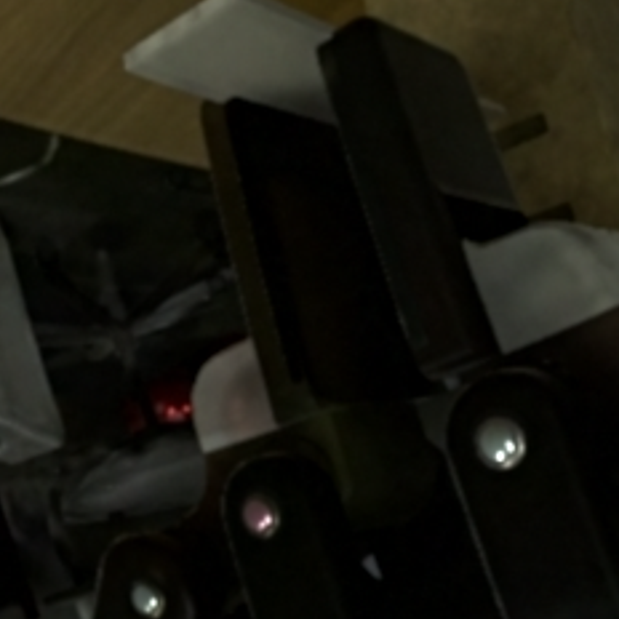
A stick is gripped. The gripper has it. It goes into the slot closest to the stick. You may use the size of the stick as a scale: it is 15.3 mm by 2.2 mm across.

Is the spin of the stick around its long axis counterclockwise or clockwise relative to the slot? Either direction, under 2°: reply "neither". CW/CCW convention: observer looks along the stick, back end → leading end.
Counterclockwise
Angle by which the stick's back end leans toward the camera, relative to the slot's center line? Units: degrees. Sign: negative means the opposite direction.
0
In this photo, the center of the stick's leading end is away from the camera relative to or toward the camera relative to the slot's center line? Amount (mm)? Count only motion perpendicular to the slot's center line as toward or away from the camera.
2.8 mm away
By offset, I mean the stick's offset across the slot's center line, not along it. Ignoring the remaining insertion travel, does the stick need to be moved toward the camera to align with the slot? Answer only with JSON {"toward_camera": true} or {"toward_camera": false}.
{"toward_camera": true}
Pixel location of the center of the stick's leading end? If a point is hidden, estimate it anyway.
(470, 130)
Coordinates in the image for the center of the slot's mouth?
(494, 143)
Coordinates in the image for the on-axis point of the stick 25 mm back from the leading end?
(363, 95)
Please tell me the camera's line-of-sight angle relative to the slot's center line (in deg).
30
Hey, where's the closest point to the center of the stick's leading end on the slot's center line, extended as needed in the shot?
(485, 141)
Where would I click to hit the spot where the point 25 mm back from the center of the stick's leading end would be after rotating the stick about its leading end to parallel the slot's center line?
(364, 94)
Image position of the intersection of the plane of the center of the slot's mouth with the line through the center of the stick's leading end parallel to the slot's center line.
(478, 133)
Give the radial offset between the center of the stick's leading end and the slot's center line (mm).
2.9
